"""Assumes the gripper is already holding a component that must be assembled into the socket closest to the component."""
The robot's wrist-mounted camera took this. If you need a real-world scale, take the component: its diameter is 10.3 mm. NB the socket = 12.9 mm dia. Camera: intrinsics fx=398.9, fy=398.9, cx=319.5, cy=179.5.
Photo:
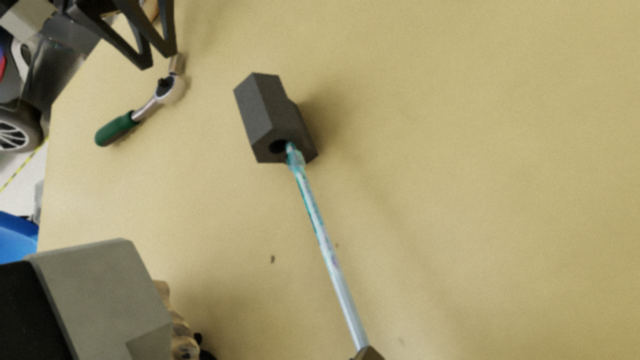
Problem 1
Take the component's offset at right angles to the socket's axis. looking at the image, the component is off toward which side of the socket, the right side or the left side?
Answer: the right side

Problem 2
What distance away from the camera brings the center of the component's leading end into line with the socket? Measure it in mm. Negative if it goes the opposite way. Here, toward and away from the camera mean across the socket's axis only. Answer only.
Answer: +0.3

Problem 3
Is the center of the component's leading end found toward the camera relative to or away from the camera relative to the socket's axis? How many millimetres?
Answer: 0.3 mm toward

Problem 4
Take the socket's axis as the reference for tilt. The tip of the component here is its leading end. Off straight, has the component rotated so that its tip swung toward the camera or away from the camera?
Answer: Away from the camera

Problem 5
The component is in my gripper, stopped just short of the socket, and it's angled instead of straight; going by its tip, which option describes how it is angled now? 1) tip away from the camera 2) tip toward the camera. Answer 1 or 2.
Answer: 1

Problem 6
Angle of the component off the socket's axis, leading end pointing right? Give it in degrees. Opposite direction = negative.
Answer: +0.8

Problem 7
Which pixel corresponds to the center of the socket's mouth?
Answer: (278, 146)

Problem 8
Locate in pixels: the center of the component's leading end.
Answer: (289, 144)

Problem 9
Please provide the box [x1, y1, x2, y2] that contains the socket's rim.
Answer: [268, 139, 289, 153]

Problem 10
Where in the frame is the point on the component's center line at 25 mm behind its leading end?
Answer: (300, 174)

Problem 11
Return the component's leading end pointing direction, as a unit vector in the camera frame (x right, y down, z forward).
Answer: [-0.30, -0.73, 0.61]

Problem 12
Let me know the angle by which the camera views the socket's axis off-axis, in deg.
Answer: 51.2

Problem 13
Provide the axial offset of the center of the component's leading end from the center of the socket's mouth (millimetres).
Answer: 1.8

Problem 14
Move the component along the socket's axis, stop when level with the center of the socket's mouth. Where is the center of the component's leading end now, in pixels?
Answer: (288, 142)
